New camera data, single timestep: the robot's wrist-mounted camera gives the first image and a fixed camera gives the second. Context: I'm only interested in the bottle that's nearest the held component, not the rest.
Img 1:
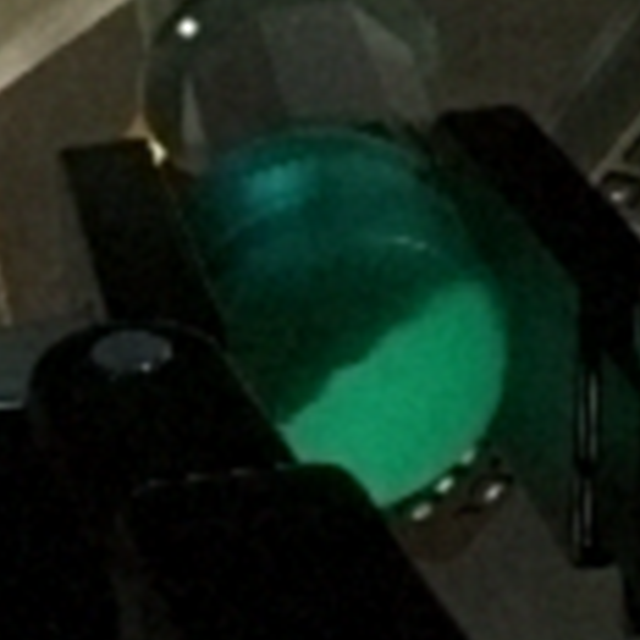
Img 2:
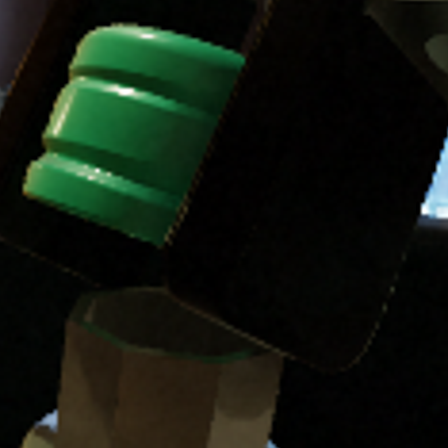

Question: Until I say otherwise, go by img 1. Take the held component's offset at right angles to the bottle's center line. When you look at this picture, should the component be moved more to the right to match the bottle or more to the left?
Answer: right
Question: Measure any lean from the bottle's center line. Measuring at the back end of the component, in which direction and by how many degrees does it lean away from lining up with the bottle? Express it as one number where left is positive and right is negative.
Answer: -4°
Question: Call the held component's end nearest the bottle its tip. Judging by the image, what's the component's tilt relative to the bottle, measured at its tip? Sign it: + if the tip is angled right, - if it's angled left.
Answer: -4°
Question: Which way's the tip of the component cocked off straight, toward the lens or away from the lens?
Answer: Away
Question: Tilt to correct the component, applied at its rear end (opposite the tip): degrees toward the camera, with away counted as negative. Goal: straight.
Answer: -18°
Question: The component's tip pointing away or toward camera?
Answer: away
